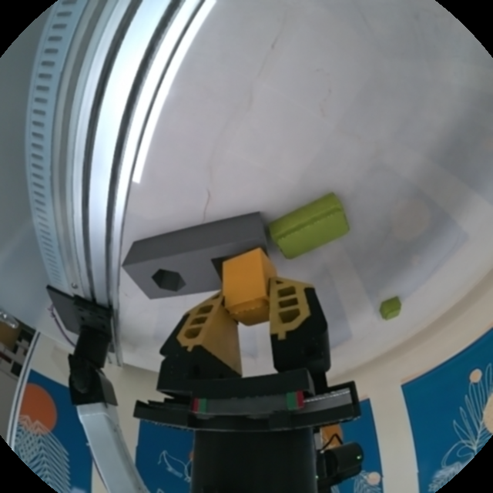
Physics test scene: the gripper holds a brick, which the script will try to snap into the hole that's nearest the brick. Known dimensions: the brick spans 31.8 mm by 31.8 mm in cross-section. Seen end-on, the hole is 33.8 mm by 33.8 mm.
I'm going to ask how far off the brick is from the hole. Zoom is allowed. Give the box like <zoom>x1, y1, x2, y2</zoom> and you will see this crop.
<zoom>200, 200, 350, 350</zoom>
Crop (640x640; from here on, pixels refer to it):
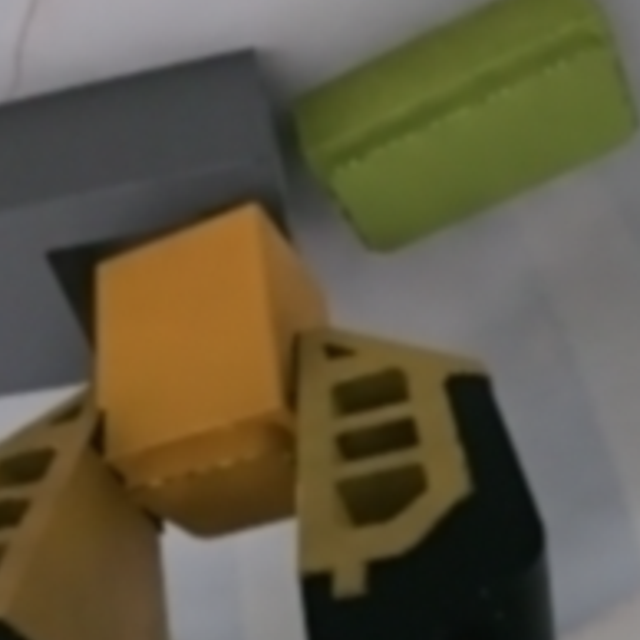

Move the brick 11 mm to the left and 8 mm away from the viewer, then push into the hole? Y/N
No. Swing the brick's tail end 7 deg toward the viewer, pivoting on its leading end. Turn it 15 deg clockwise, as seen from its tail end. Then make that move, and guide it straight in.

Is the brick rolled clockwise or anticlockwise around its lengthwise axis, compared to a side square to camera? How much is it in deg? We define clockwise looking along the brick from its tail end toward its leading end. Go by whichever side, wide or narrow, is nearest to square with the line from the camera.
anticlockwise, 24 deg
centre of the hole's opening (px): (154, 295)
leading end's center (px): (215, 281)
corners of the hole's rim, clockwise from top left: (42, 251), (222, 216), (257, 334), (98, 362)
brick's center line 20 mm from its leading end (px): (224, 374)
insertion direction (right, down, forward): [-0.03, -0.66, 0.75]
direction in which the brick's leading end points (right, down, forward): [-0.07, -0.74, 0.67]
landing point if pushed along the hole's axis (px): (213, 264)
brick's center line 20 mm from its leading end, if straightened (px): (220, 367)
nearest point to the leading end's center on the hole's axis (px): (154, 312)
